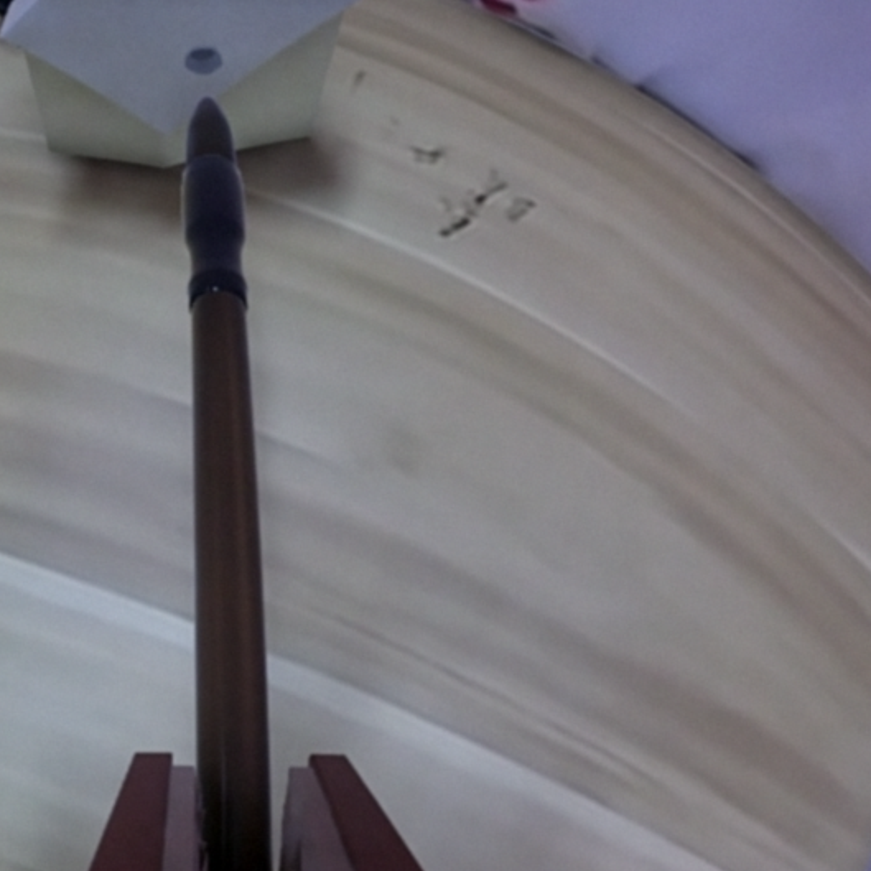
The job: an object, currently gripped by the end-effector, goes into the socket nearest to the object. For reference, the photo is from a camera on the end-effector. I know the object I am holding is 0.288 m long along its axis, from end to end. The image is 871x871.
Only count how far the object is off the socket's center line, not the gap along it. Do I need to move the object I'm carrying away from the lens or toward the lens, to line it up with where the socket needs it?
I need to move it away from the lens.

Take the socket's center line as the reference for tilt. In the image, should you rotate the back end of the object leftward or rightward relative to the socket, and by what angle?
Rightward, 2°

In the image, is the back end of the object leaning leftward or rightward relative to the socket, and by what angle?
Leftward, 2°

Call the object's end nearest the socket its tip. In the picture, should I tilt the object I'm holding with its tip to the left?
Yes
